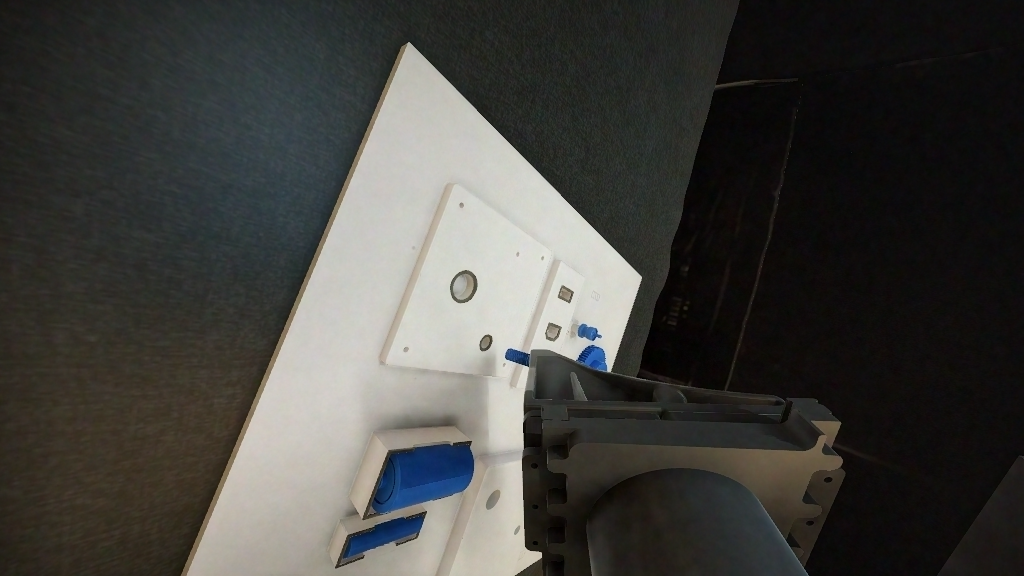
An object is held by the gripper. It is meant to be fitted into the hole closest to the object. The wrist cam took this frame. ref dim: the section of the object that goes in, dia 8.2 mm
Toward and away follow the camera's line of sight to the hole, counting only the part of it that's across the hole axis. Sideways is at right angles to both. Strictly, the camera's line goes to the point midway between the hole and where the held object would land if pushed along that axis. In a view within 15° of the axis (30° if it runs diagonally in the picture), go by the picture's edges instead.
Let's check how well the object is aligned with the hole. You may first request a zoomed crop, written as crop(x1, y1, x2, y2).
crop(470, 310, 570, 410)
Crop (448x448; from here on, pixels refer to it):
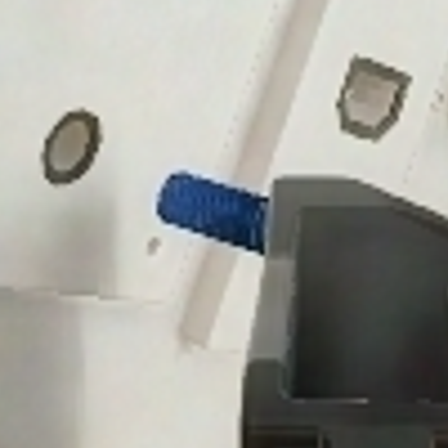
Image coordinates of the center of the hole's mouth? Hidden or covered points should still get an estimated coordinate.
(71, 147)
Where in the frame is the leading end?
(172, 196)
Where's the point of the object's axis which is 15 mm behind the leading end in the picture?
(258, 224)
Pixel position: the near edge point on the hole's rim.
(54, 139)
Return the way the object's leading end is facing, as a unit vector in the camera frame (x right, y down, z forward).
[-0.84, -0.16, 0.52]
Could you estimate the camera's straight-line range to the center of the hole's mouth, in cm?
23.3 cm
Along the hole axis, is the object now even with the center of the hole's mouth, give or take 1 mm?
no
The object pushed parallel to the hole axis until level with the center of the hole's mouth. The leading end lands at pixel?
(72, 147)
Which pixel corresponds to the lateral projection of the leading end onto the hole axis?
(171, 196)
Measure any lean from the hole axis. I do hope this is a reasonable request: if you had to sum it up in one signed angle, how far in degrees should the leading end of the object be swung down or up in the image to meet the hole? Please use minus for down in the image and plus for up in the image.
+7.0°
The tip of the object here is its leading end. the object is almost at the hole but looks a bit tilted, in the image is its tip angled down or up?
its tip is angled down.
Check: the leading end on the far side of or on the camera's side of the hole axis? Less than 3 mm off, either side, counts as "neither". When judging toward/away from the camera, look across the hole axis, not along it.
neither
